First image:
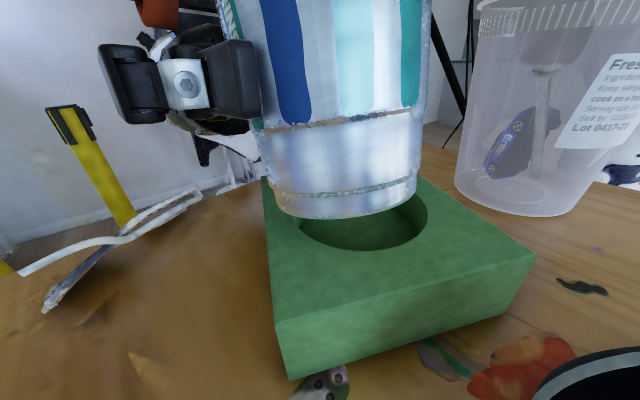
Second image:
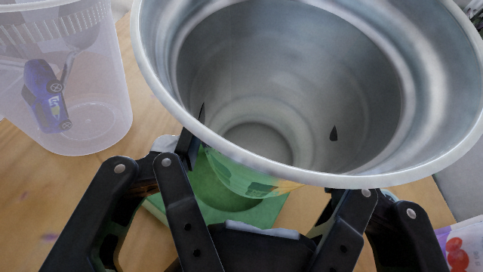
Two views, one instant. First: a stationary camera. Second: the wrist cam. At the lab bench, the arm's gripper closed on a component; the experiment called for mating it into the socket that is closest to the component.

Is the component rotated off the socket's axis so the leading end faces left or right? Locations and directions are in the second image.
right
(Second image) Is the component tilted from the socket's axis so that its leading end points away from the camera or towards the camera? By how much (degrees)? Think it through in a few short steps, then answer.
Leading end at (253, 157)
50 mm back along its center line: (265, 130)
If it were straight, that would be at (272, 115)
The difference has a component of 14.0 px towards the camera
At about 1.15 px/mm, that's 14.0 / 1.15 = 12.2 mm
Its top leans asin(12.2 / 50) = 14° that way, so its leading end points away from the camera
Final answer: away, 14 deg
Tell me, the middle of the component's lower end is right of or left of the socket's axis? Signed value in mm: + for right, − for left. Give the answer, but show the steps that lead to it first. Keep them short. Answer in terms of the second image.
Leading end at (253, 157), socket at (231, 167)
Gap along the axis ≈ 16.2 mm
Pushed straight in, it lands at (249, 166)
Its miss has a component of 16.4 px right
Scale that way ≈ 1.14 px/mm
Offset = 16.4 / 1.14 = 14.4 mm
Final answer: 14.4
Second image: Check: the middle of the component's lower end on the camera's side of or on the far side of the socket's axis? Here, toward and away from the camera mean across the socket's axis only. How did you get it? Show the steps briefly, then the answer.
The second image: leading end at (253, 157), socket at (231, 167)
The first image: leading end at (344, 192), socket at (357, 204)
Let g be the gap along the axis, d the offset away from the second image's camera, and s the offset to the right in the second image
s ≈ 14.3 mm
In the second image it looks 13.6 mm out along the axis: 0.5 g + 0.86 d - 0.07 s = 13.6
In the first image it looks 5.5 mm out along the axis: 0.84 g - 0.42 d - 0.34 s = 5.5
Solving: g = 16.1 mm, d = 7.6 mm
Final answer: far side
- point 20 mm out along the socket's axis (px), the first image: (358, 173)
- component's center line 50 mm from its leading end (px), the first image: (330, 81)
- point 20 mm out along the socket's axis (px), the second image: (235, 155)
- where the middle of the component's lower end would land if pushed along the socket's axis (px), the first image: (344, 219)
